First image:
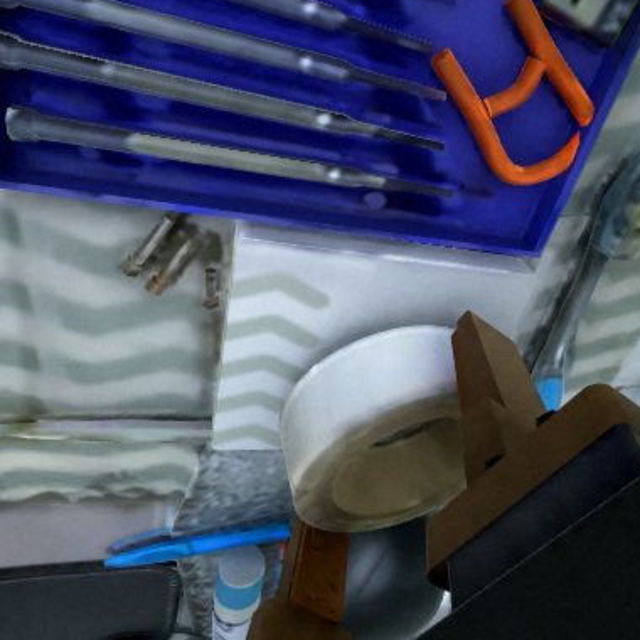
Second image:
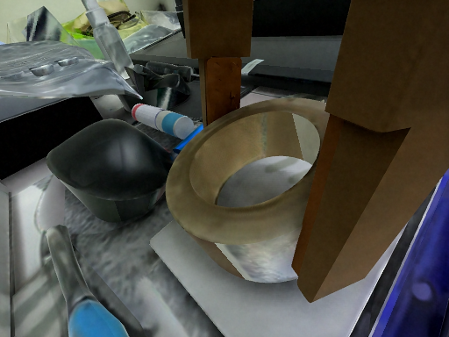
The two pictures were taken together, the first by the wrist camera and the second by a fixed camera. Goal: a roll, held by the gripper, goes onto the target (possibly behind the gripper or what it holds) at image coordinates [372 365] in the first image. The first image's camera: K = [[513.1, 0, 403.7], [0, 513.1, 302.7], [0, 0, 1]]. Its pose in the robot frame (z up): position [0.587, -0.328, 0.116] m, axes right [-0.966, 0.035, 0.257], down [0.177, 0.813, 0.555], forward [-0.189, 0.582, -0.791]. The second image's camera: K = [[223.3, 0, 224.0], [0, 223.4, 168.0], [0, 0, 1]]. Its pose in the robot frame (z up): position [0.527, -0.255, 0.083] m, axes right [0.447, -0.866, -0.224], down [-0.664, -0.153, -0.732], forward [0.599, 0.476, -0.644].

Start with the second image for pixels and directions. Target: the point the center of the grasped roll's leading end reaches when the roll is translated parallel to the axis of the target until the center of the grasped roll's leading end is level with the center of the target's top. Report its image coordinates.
[270, 216]
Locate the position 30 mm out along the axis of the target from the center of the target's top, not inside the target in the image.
[270, 149]
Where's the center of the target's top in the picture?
[278, 216]
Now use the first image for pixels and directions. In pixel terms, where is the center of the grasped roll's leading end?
[386, 402]
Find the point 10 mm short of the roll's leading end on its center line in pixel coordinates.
[399, 435]
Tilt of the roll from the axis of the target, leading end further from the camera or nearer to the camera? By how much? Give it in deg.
10° nearer
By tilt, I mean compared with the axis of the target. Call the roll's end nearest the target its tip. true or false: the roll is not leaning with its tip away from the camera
true
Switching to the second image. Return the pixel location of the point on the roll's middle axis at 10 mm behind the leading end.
[258, 174]
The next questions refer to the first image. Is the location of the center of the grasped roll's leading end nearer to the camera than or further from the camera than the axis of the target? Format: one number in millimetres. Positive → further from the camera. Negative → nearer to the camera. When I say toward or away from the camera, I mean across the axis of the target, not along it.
2.6
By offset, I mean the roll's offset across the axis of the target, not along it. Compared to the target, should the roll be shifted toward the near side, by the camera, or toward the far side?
Toward the near side, 2.6 mm.
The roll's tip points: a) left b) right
a
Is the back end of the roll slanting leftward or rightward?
It slants rightward.
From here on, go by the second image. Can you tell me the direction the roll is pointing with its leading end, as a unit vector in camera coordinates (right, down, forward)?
[0.39, 0.69, 0.61]
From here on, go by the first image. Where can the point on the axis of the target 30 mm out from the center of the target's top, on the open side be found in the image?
[401, 455]
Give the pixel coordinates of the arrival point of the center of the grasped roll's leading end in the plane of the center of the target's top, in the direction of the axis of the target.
[376, 371]
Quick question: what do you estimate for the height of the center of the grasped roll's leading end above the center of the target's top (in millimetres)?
11.5
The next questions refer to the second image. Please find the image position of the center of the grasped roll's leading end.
[267, 195]
